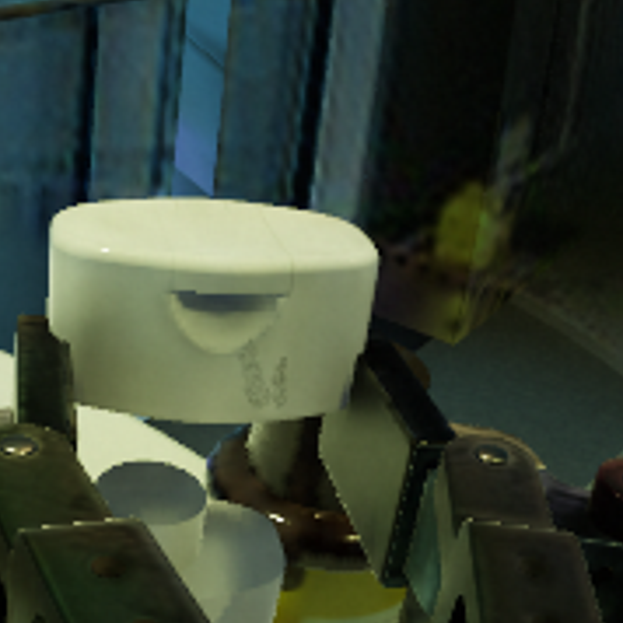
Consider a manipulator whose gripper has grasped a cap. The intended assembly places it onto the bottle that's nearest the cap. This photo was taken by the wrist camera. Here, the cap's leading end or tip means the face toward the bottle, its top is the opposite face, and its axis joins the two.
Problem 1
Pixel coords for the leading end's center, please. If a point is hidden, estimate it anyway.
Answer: (201, 377)
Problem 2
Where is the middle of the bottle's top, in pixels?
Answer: (150, 491)
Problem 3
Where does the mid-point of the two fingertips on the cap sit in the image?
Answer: (195, 381)
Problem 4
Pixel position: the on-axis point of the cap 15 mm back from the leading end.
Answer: (211, 282)
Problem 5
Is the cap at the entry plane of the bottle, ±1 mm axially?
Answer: no
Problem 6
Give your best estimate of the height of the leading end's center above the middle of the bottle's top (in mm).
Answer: 21
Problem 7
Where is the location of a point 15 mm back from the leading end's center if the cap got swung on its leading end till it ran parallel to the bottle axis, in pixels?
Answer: (211, 285)
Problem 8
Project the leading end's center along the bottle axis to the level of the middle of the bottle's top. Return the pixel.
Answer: (186, 494)
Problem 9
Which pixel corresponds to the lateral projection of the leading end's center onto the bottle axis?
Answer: (162, 373)
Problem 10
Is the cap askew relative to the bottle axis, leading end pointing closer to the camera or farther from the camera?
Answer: closer
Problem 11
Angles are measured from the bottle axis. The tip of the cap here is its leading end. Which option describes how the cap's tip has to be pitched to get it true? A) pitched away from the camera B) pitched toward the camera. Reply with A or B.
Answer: A
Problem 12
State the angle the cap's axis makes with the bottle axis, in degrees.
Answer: 3.6
